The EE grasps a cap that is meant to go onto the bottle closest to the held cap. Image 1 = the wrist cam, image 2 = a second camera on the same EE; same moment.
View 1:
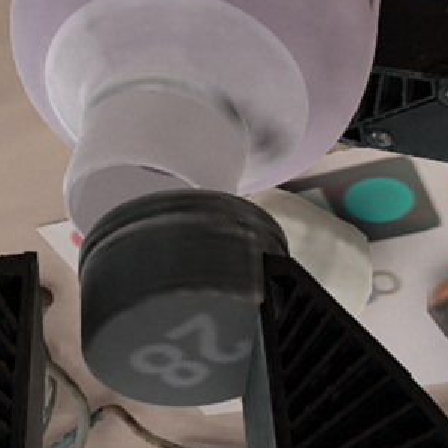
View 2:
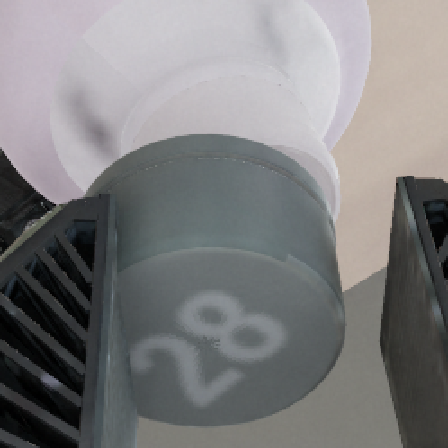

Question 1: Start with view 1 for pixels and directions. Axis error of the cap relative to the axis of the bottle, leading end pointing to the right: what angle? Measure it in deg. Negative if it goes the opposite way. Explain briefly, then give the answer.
Leading end at [184, 257]
10 mm back along its center line: [187, 312]
If it were straight, that would be at [171, 311]
The difference has a component of 15.7 px to the right
At about 7.13 px/mm, that's 15.7 / 7.13 = 2.2 mm
Its rear end leans asin(2.2 / 10) = 13° that way, so its leading end points to the left
Answer: -13

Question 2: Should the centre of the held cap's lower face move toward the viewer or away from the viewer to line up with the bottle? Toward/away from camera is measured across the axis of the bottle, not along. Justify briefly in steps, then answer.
View 1: leading end at [184, 257], bottle at [144, 217]
View 2: leading end at [203, 233], bottle at [250, 219]
Let g be the gap along the axis, d the offset away from view 1's camera, and s the offset to the right in view 1
s ≈ 7.1 mm
In view 1 it looks 4.1 mm out along the axis: 0.76 g + 0.65 d - 0.02 s = 4.1
In view 2 it looks -0.7 mm out along the axis: 0.7 g - 0.66 d - 0.29 s = -0.7
Solving: g = 3.9 mm, d = 2.0 mm
Answer: toward

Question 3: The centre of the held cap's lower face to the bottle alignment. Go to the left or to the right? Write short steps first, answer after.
Leading end at [184, 257], bottle at [144, 217]
Gap along the axis ≈ 3.9 mm
Pushed straight on, it lands at [188, 237]
Its miss has a component of 48.2 px to the right
Scale that way ≈ 6.79 px/mm
Offset = 48.2 / 6.79 = 7.1 mm
Answer: left
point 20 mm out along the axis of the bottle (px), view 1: [114, 326]
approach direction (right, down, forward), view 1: [0.15, -0.77, 0.62]
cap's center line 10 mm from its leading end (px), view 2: [206, 295]
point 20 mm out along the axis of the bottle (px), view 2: [302, 337]
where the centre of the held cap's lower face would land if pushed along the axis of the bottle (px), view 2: [196, 213]
